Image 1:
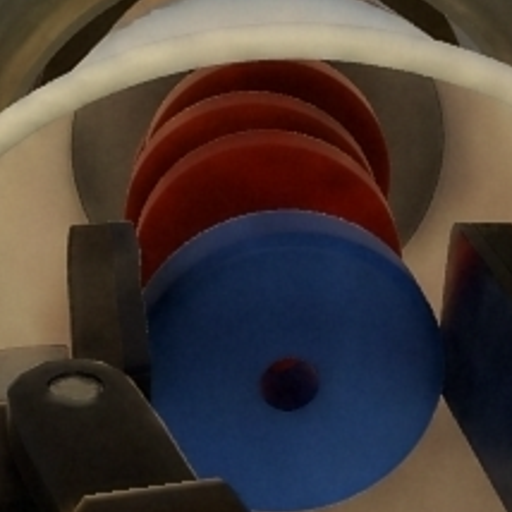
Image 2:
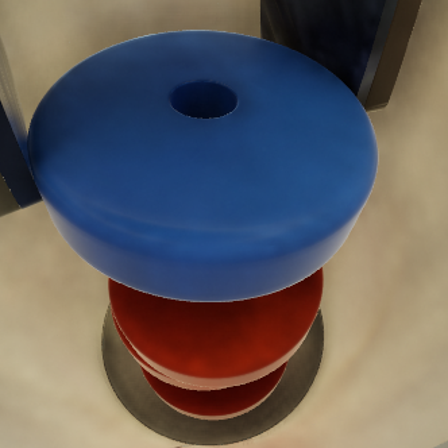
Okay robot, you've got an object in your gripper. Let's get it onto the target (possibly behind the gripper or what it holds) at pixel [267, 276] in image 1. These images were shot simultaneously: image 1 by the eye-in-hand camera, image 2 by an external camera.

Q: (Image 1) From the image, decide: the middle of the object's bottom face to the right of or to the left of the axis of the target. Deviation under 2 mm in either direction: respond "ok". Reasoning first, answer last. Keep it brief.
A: Leading end at [276, 344], target at [267, 276]
Gap along the axis ≈ 22.1 mm
Pushed straight on, it lands at [268, 273]
Its miss has a component of 1.0 px right
Scale that way ≈ 7.35 px/mm
Offset = 1.0 / 7.35 = 0.1 mm
Final answer: ok
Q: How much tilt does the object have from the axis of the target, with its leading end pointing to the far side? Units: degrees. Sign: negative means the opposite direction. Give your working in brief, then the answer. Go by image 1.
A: If it were straight, the object would be seen about 26° from end-on
It's seen about 29° from end-on
Its tail end leans 29 - 26 = 3° to the far side, so its leading end points to the near side
Final answer: -3
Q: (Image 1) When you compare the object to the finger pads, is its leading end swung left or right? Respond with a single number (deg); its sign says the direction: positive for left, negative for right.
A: 0
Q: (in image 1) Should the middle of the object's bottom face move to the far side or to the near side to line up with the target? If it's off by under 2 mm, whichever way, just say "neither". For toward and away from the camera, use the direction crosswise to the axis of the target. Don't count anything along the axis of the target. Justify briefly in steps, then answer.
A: Image 1: leading end at [276, 344], target at [267, 276]
Image 2: leading end at [202, 166], target at [214, 264]
Let g be the gap along the axis, d the offset away from image 1's camera, and s the offset to the right in image 1
s ≈ 0.1 mm
In image 1 it looks 8.4 mm out along the axis: 0.4 g + 0.92 d = 8.4
In image 2 it looks 11.7 mm out along the axis: 0.51 g - 0.76 d + 0.41 s = 11.7
Solving: g = 22.1 mm, d = -0.5 mm
Final answer: neither
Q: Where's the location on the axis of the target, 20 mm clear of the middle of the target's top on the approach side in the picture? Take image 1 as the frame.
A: [274, 340]
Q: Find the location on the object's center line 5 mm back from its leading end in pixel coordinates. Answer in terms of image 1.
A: [282, 364]
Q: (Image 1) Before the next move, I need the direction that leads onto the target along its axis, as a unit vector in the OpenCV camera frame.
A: [0.08, -0.32, 0.94]
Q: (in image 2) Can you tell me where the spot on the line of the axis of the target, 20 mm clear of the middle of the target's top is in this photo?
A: [205, 181]
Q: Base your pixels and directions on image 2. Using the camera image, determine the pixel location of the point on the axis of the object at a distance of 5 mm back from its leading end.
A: [203, 134]
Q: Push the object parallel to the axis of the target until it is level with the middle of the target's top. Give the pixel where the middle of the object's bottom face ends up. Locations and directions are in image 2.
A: [213, 261]
